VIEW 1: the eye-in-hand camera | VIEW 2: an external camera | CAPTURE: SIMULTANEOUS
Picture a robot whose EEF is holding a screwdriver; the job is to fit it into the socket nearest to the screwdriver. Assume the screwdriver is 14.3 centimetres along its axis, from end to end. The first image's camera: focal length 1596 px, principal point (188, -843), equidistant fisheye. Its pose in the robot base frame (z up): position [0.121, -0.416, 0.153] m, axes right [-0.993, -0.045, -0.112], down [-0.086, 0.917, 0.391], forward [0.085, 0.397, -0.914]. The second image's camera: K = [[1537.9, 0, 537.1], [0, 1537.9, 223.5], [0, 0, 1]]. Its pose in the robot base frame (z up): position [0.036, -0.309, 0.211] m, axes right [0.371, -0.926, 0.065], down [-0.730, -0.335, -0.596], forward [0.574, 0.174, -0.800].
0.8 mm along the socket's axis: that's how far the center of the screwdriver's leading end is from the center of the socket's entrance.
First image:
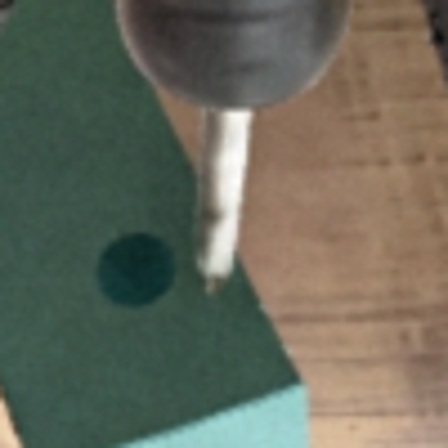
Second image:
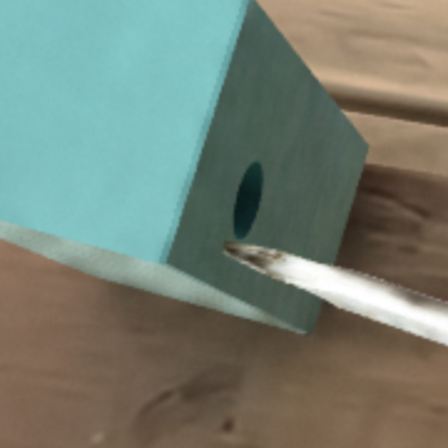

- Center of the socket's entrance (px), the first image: (136, 269)
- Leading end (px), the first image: (211, 291)
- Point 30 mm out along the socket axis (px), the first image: (109, 136)
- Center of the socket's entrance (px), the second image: (248, 200)
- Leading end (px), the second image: (223, 247)
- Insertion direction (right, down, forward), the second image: [-0.96, -0.25, 0.11]
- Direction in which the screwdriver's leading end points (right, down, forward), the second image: [-0.93, -0.31, 0.18]
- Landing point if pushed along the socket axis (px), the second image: (217, 245)
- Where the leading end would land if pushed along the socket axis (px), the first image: (212, 294)
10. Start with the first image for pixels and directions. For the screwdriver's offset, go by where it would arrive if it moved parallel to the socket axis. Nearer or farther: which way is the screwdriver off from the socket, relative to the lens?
Nearer
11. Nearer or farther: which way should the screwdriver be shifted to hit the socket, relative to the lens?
Farther
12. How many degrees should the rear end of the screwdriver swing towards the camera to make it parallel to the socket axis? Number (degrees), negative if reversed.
-2
